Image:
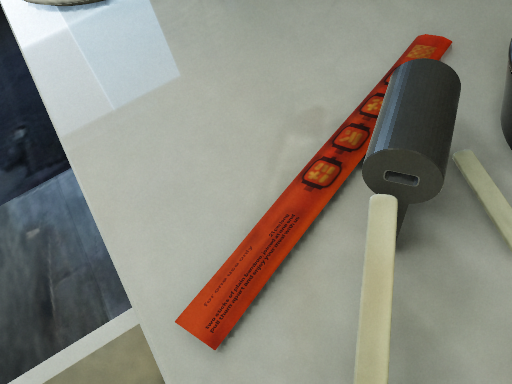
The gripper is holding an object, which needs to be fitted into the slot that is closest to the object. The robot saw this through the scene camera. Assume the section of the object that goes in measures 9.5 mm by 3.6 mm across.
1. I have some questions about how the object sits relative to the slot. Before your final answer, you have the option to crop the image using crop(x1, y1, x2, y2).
crop(310, 140, 470, 300)
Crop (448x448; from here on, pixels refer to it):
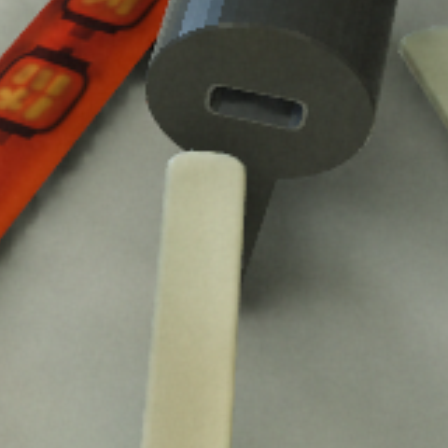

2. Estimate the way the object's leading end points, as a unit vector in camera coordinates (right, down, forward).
[0.18, -0.89, 0.42]

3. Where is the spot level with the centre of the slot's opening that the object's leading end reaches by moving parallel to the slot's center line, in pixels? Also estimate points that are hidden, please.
(219, 107)

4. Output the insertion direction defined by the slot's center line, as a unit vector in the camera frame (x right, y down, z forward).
[0.35, -0.75, 0.56]

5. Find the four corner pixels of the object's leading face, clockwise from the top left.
(169, 146), (246, 152), (243, 165), (168, 159)

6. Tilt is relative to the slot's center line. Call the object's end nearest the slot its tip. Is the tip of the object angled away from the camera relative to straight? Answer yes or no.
no

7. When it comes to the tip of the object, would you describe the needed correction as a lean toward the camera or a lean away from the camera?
Away

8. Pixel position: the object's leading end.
(206, 155)

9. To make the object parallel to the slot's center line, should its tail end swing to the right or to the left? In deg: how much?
left, 9 deg

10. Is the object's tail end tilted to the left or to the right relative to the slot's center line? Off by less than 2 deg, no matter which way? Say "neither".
right

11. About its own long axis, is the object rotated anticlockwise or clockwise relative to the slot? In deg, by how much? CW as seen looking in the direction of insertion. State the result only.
anticlockwise, 1 deg

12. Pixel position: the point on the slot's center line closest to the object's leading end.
(243, 156)

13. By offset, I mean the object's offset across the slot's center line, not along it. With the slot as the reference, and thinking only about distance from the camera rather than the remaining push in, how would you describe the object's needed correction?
Closer to the camera

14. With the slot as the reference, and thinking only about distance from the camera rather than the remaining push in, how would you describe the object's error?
Further from the camera than the target

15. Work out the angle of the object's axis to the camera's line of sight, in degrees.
64 deg

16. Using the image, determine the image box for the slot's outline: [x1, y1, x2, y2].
[208, 84, 305, 130]
